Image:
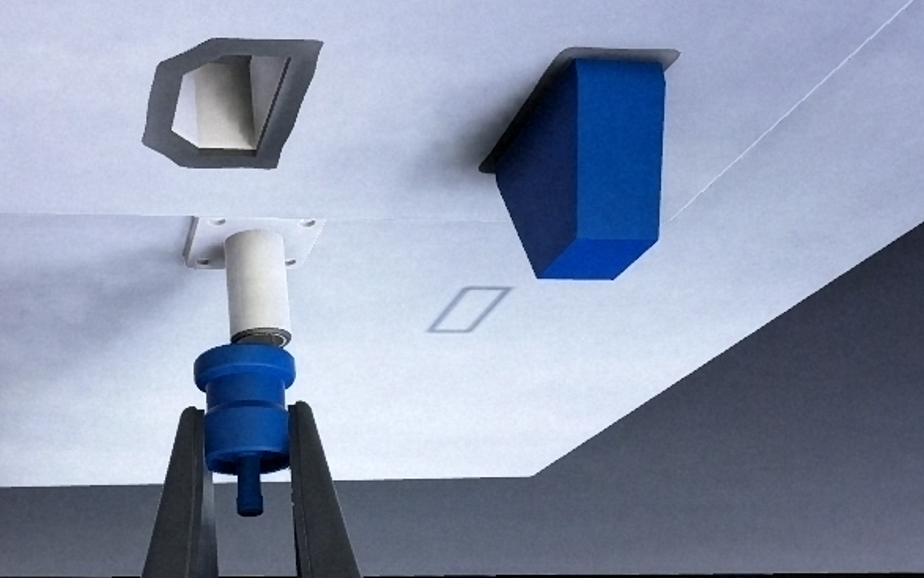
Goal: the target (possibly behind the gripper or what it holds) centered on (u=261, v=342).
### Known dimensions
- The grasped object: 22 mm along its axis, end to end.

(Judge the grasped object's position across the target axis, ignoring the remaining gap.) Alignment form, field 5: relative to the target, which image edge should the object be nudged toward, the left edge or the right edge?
Right edge

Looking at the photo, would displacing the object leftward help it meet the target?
No

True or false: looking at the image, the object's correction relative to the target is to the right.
True

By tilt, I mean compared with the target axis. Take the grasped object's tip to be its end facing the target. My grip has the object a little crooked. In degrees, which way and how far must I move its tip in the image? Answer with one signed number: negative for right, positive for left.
2°

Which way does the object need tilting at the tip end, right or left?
Left

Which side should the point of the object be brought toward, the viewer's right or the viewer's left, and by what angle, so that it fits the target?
The viewer's left, 2°

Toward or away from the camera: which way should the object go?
Toward the camera

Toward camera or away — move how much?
2 mm toward the camera.

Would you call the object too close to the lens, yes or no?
No
